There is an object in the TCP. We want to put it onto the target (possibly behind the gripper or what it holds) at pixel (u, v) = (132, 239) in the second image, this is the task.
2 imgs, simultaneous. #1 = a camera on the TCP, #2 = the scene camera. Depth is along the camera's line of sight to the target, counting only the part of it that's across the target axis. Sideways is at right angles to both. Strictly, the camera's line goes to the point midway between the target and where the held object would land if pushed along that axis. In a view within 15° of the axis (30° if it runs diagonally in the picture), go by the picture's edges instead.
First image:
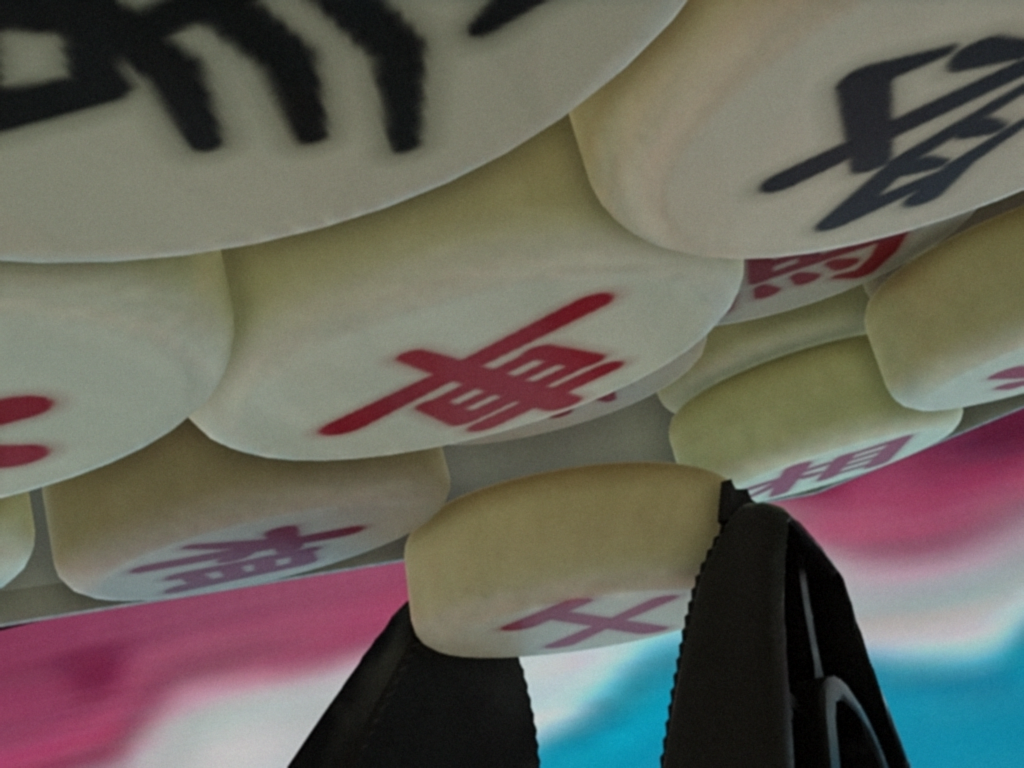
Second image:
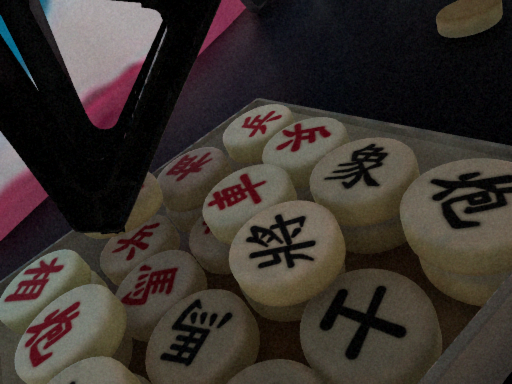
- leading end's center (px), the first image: [570, 510]
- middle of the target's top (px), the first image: [558, 397]
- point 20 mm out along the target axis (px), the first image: [626, 635]
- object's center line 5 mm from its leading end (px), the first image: [580, 572]
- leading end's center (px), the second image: [125, 214]
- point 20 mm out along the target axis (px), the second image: [96, 194]
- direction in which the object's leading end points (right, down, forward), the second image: [0.26, 0.83, 0.50]
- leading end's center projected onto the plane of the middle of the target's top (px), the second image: [141, 235]
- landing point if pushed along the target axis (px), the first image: [537, 394]
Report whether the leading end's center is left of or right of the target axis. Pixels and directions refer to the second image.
right
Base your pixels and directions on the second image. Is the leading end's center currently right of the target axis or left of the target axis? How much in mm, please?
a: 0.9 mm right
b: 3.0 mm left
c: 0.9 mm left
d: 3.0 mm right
d
